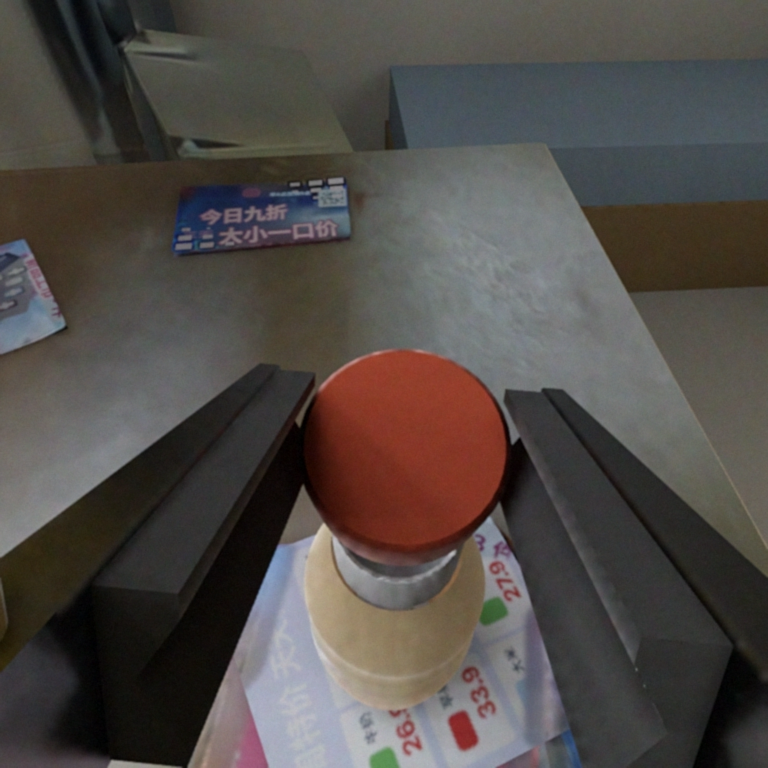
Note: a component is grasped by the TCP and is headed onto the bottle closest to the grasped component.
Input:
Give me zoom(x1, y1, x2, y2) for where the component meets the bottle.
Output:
zoom(190, 300, 550, 660)
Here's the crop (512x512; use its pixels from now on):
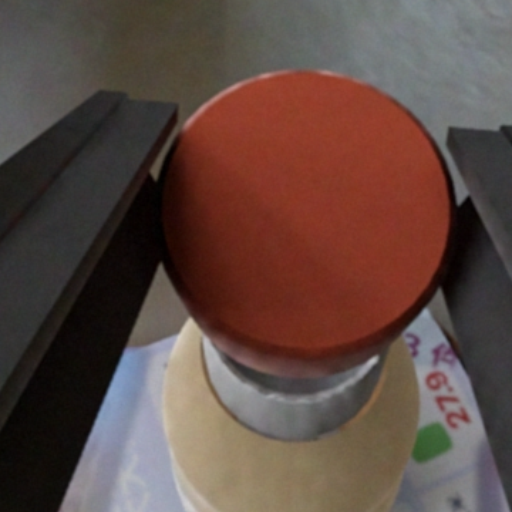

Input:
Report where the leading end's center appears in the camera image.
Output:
(301, 241)

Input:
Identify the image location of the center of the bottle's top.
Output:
(297, 307)

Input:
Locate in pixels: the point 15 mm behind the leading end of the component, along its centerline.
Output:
(304, 211)

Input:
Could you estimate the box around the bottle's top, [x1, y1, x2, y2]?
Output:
[199, 223, 394, 406]

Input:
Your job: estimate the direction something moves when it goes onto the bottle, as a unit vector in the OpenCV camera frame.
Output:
[-0.01, 0.63, 0.78]

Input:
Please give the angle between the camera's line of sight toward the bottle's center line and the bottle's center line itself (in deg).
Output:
25

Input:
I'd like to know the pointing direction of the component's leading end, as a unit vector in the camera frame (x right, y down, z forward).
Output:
[0.00, 0.42, 0.91]

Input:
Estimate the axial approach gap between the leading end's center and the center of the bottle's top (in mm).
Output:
27.7

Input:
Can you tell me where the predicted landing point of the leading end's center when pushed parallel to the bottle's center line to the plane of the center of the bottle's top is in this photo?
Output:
(295, 318)

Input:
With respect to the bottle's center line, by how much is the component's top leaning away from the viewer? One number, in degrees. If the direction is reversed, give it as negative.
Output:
-14

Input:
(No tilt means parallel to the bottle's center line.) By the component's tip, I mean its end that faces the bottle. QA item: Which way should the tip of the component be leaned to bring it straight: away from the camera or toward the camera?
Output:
The tip should be leaned 14° toward the camera.

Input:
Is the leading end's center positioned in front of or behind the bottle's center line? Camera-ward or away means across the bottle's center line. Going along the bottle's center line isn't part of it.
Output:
in front

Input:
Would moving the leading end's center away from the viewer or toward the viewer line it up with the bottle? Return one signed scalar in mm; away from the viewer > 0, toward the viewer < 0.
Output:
2.1
